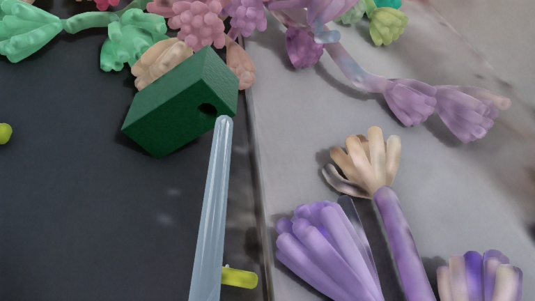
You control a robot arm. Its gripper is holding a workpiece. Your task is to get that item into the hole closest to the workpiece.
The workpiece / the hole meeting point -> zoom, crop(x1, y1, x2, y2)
crop(170, 90, 280, 200)
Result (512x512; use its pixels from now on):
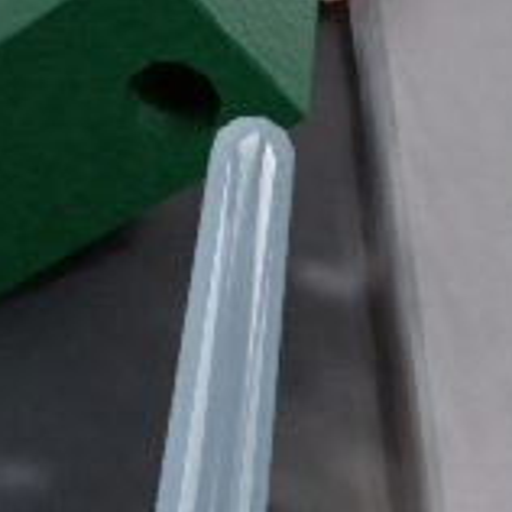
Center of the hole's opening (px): [172, 100]
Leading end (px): [254, 139]
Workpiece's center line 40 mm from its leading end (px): [220, 440]
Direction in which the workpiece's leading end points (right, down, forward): [-0.03, -0.56, 0.83]
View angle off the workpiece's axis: 30.0°
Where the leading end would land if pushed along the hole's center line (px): [255, 126]

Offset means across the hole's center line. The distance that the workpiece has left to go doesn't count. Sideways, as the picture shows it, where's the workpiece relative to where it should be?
Too far right

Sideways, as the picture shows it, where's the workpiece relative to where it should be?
Too far right

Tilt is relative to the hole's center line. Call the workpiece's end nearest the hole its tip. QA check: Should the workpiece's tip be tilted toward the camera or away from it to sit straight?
The tip should be tilted 9.1° toward the camera.

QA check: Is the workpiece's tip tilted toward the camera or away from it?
The tip is tilted 9.1° away from the camera.

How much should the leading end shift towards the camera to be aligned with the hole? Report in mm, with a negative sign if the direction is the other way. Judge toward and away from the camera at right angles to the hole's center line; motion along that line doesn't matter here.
1

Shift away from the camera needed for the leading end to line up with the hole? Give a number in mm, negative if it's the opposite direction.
-1
